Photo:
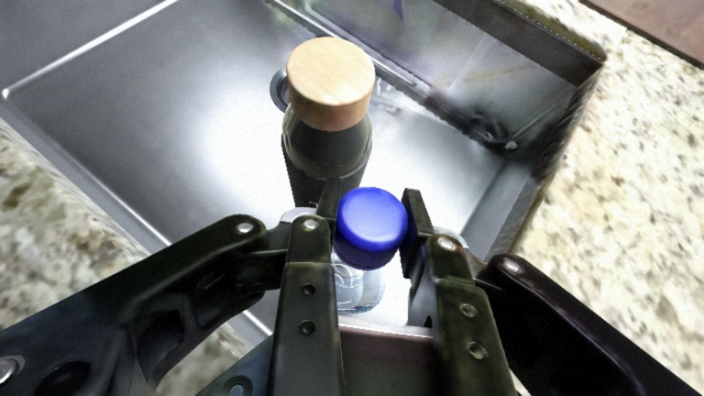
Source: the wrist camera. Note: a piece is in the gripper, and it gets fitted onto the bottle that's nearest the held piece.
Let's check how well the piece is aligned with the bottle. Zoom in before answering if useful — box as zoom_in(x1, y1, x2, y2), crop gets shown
zoom_in(300, 170, 440, 310)
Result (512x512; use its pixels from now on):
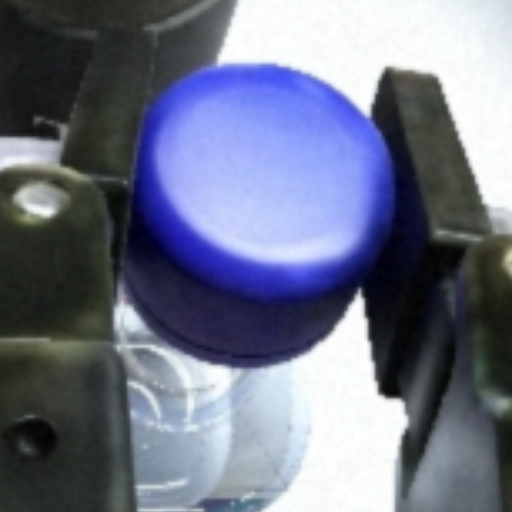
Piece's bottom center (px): [237, 249]
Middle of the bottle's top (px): [191, 318]
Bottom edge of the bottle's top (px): [191, 401]
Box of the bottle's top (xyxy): [113, 242, 268, 399]
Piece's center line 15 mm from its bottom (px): [256, 192]
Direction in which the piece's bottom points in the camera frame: [-0.11, 0.55, 0.83]

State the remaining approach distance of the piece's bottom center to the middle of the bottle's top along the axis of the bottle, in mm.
Can't tell exactly when looking along the axis: roughly 24 to 41 mm. A look from the side would help.
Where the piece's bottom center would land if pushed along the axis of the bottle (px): [200, 304]
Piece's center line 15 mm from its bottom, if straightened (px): [257, 218]
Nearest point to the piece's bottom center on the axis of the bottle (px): [226, 267]

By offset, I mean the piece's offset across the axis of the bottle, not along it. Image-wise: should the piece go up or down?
Down

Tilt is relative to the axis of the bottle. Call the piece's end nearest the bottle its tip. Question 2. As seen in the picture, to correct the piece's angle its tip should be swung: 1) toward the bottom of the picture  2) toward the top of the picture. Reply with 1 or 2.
2

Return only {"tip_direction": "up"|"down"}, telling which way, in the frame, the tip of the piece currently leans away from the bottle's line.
{"tip_direction": "down"}
